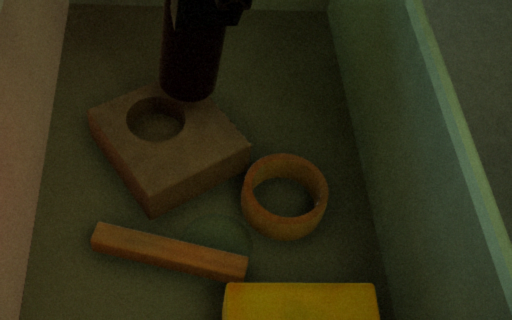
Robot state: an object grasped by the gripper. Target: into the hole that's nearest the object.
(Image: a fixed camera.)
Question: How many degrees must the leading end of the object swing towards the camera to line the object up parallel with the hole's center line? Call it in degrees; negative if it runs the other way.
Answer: 1

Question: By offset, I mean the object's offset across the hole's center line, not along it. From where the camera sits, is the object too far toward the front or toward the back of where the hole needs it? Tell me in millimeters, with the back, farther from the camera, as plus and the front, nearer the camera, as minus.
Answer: +7 mm

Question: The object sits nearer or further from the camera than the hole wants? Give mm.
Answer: Further, 7 mm.

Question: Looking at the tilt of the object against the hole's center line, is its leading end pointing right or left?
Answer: left

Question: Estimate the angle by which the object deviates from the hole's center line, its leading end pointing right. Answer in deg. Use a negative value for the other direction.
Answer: -4

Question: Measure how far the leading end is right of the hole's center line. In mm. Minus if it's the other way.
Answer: 15

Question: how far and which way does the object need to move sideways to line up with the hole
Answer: 15 mm left
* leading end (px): (187, 80)
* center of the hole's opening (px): (156, 118)
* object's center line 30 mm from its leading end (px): (193, 33)
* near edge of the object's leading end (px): (187, 102)
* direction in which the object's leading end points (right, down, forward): [-0.18, 0.58, 0.80]
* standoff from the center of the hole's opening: 19 mm
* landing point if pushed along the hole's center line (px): (186, 107)
